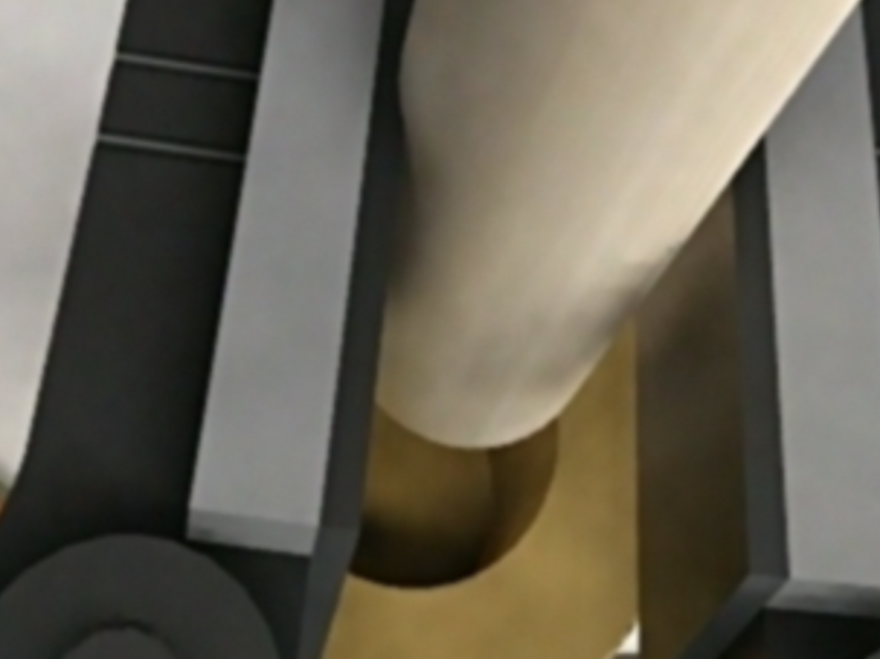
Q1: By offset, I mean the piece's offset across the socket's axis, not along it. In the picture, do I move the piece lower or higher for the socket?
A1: Move it lower in the picture.
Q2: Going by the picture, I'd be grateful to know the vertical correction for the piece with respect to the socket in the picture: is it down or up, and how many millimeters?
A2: Down, 3.9 mm
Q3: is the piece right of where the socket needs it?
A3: yes
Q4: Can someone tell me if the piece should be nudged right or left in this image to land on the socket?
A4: It should be nudged left.
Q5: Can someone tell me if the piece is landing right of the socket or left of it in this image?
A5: It's landing right of it.
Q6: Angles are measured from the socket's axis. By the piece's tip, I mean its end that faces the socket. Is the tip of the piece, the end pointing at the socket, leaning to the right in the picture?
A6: Yes
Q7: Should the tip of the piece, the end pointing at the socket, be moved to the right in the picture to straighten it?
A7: No
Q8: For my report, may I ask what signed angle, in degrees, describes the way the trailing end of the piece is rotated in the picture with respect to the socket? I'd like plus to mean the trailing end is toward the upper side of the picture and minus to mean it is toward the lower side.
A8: -2°
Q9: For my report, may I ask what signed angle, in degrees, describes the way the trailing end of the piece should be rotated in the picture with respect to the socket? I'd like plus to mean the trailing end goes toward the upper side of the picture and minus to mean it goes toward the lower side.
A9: +2°
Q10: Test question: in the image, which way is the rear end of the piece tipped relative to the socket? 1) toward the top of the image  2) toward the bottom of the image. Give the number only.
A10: 2
